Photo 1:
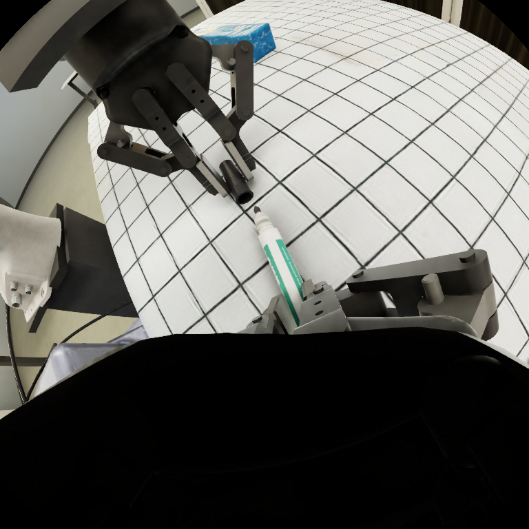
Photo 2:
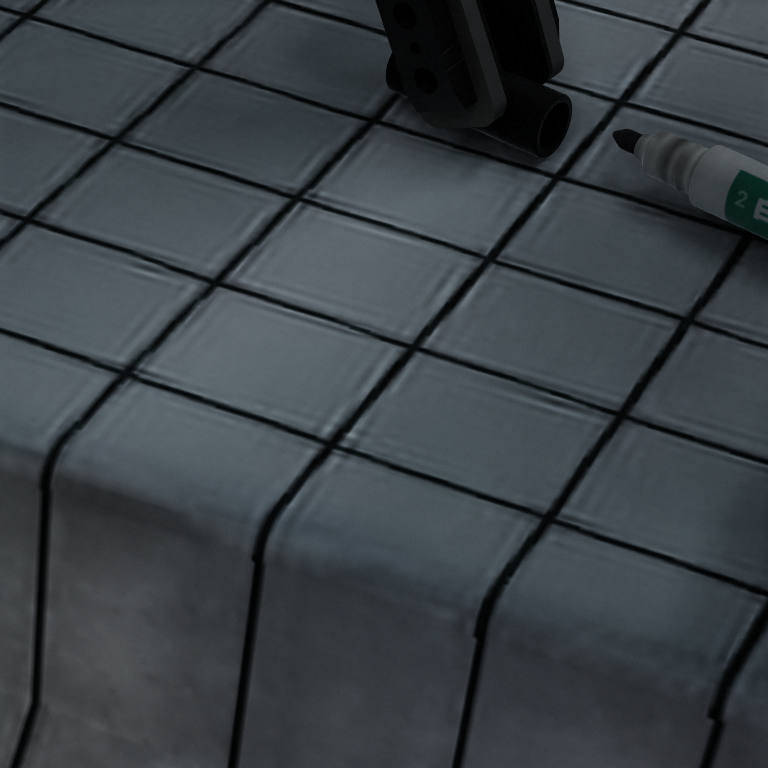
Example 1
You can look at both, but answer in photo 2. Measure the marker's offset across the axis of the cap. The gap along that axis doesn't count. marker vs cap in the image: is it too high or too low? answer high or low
high
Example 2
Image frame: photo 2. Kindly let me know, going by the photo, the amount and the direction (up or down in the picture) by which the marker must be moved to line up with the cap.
Down, 3.8 mm
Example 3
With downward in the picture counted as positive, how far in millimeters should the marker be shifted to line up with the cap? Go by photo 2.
+3.8 mm
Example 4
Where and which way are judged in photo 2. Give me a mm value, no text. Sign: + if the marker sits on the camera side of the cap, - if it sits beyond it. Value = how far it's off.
-2.1
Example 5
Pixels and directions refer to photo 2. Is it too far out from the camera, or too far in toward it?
Too far out from the camera, 2.1 mm.
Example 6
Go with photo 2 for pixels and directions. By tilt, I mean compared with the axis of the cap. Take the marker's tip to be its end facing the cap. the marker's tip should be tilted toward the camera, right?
yes
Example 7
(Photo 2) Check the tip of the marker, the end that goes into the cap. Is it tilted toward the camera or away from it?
Away from it
